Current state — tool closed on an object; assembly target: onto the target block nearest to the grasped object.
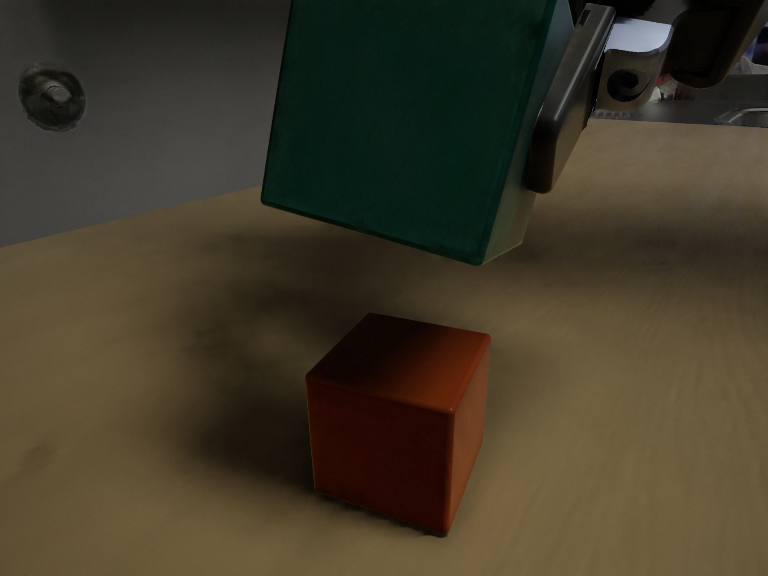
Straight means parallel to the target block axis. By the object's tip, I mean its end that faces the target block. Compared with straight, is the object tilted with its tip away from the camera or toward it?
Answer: It's tilted with its tip toward the camera.

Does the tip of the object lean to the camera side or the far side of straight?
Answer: It leans to the camera side, by 9°.

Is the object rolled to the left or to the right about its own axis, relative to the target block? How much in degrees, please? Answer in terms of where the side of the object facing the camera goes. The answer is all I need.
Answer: 1° left

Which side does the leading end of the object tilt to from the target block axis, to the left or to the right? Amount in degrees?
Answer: 13° left

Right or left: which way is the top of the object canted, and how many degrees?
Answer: Right, 13 degrees

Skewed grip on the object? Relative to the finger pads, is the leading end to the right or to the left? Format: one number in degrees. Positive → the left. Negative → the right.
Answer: -2
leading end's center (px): (403, 227)
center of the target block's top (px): (403, 352)
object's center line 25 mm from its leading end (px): (427, 121)
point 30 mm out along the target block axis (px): (403, 245)
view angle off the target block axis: 59°
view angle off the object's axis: 82°
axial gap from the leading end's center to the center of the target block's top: 34.5 mm
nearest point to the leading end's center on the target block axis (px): (403, 228)
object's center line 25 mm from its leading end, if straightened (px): (403, 119)
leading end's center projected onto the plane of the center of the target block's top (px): (404, 351)
